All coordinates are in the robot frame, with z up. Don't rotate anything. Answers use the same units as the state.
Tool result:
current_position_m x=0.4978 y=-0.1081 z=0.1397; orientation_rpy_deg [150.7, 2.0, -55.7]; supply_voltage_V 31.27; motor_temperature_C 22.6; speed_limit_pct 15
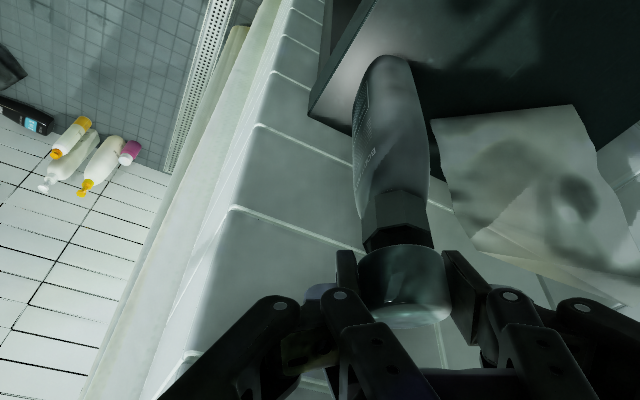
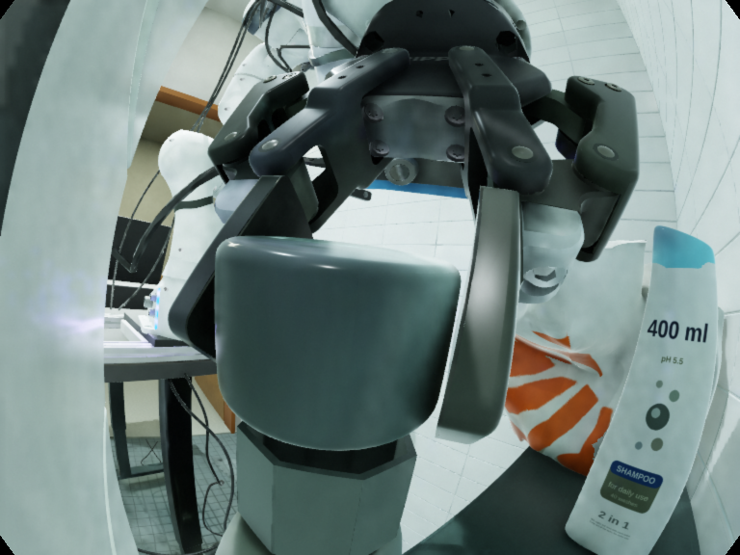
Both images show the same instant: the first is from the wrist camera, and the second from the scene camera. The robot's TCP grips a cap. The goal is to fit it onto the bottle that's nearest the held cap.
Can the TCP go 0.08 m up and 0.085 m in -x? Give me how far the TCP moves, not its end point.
x=-0.0850 y=0.0000 z=0.0800
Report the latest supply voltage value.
31.27 V
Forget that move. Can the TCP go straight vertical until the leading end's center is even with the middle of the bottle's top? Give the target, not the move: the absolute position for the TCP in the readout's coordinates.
x=0.4978 y=-0.1081 z=0.1317
